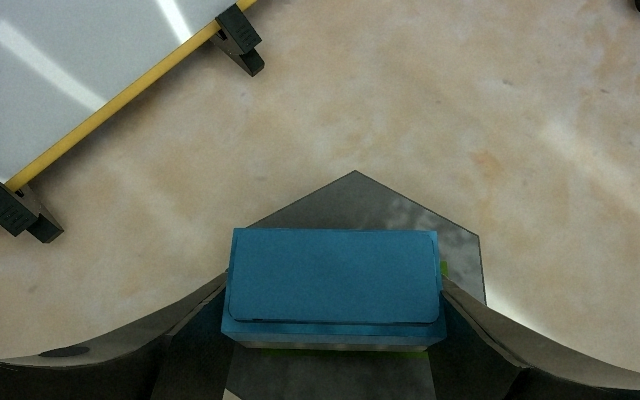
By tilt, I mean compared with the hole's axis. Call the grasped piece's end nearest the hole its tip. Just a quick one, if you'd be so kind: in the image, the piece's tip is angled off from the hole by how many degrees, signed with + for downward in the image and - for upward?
+7°
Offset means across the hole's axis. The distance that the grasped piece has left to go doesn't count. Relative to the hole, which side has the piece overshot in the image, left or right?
Left
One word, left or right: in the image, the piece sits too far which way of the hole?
left
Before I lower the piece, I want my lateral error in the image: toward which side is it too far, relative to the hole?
The left.
